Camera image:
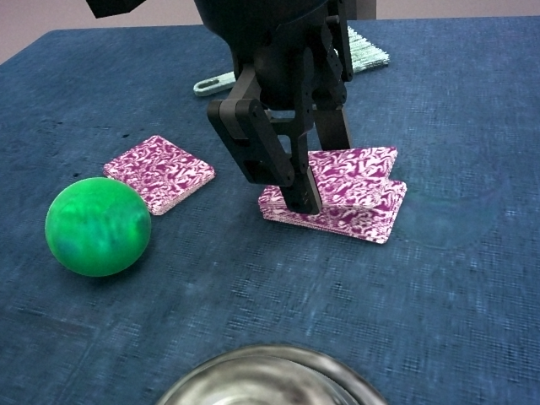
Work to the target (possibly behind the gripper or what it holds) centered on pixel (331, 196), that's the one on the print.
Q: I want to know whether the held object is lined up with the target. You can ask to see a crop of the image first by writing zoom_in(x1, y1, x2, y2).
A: zoom_in(230, 40, 460, 270)
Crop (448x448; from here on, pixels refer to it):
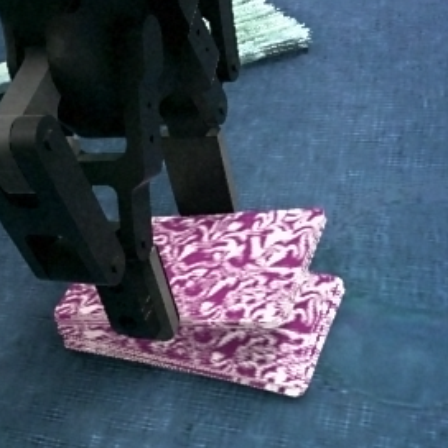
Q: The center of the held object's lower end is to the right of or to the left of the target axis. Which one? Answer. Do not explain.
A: left
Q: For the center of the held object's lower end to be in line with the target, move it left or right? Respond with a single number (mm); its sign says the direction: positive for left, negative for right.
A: -2.1
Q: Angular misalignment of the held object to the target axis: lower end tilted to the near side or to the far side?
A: near side
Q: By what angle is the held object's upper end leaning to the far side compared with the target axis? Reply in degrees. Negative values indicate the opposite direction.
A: 5
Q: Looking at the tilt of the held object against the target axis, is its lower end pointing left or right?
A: right
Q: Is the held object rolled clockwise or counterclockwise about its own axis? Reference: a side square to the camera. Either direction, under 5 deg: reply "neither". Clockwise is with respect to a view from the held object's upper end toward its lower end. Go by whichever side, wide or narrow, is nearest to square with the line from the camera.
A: clockwise
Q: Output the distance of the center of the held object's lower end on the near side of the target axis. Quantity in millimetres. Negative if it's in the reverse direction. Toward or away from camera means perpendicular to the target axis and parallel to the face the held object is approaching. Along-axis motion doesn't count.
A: -5.5
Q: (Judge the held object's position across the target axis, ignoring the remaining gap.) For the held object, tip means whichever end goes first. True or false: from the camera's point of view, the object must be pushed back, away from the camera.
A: False
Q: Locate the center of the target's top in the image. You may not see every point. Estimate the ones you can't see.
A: [198, 305]
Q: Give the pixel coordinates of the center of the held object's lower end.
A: [189, 273]
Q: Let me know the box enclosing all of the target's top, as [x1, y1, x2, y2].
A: [54, 237, 342, 389]
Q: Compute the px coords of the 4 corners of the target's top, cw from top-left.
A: [115, 237], [342, 275], [301, 389], [54, 334]
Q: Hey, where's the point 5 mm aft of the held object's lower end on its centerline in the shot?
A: [185, 262]
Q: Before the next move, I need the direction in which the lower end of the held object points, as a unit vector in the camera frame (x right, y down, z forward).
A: [0.38, 0.73, 0.56]
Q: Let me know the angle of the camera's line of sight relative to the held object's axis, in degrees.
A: 55
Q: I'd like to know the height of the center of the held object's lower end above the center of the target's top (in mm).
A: 11.2
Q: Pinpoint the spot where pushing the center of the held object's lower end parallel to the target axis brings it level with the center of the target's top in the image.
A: [191, 295]
